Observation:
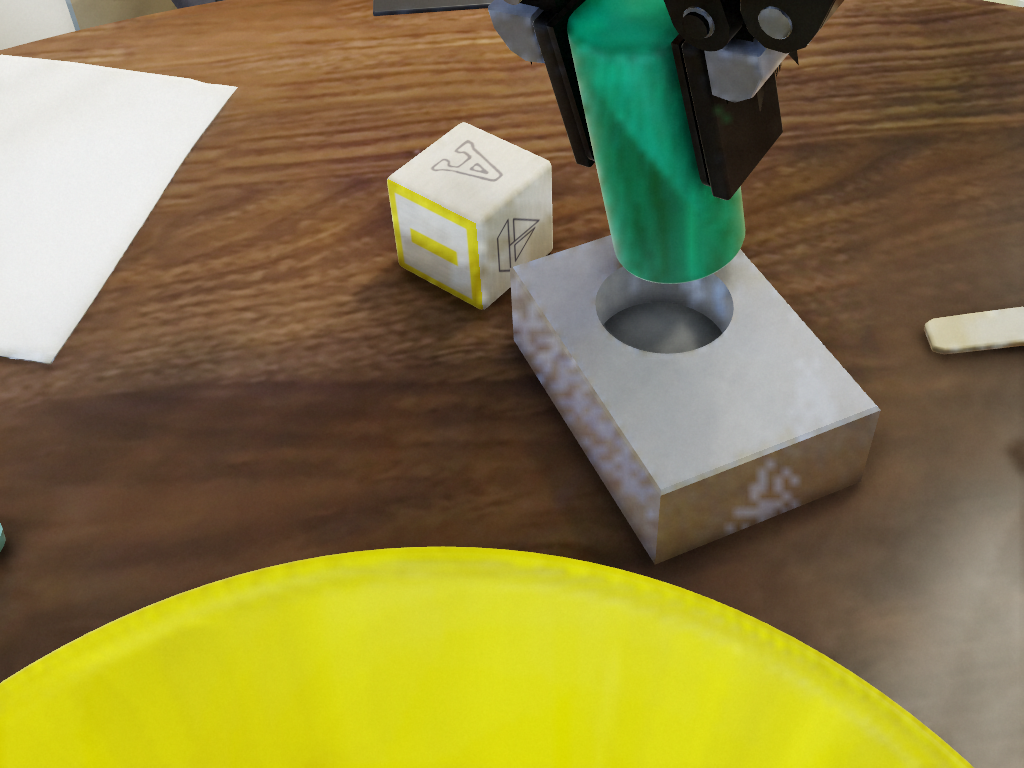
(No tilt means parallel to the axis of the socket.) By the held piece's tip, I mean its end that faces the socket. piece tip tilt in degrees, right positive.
10
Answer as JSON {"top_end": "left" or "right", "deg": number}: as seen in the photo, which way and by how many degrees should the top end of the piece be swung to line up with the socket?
{"top_end": "right", "deg": 10}
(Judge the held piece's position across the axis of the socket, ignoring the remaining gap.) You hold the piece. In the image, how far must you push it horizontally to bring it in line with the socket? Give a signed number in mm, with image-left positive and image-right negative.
+2.3 mm
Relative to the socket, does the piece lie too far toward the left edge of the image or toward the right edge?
It lies too far toward the right edge.
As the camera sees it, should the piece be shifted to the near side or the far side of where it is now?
the near side
